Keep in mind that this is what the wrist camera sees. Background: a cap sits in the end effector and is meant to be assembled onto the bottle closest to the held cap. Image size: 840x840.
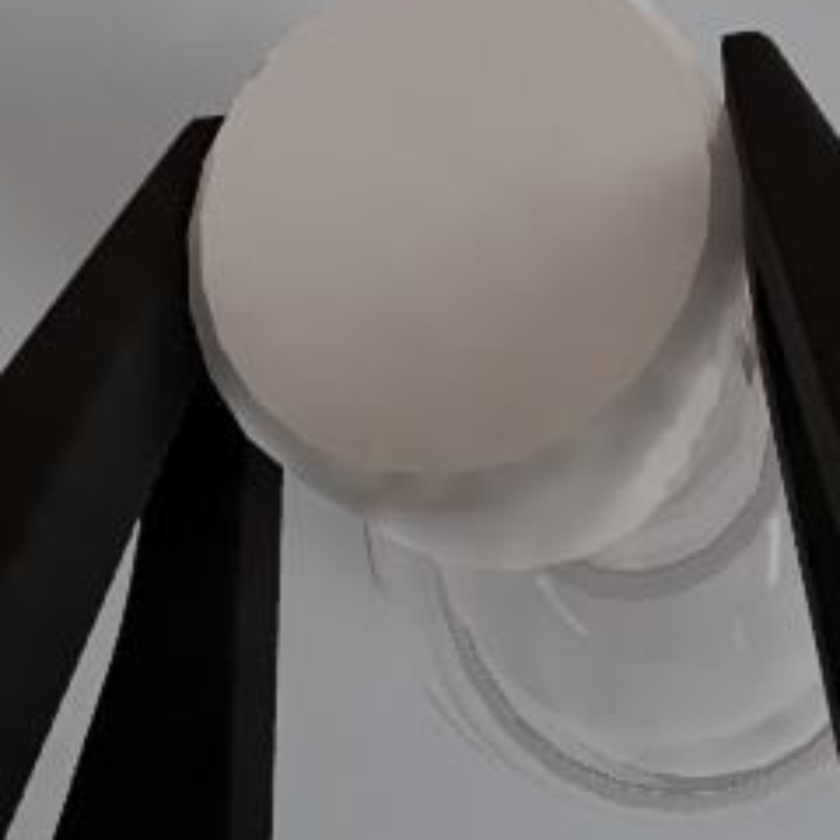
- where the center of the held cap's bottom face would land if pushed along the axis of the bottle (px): [573, 408]
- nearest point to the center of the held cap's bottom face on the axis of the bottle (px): [562, 270]
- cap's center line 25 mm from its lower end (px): [461, 220]

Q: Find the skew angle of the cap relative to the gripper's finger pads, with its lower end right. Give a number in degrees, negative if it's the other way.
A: 0.4
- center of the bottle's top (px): [608, 370]

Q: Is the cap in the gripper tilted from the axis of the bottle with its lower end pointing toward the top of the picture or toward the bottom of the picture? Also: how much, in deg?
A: up, 0.8 degrees

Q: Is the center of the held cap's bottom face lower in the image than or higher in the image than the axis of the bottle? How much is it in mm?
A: lower, 3.8 mm

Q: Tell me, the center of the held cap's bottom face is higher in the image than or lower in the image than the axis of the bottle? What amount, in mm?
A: lower, 3.8 mm
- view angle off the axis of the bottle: 14.5 degrees
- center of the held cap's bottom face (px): [518, 318]
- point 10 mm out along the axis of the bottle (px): [597, 345]
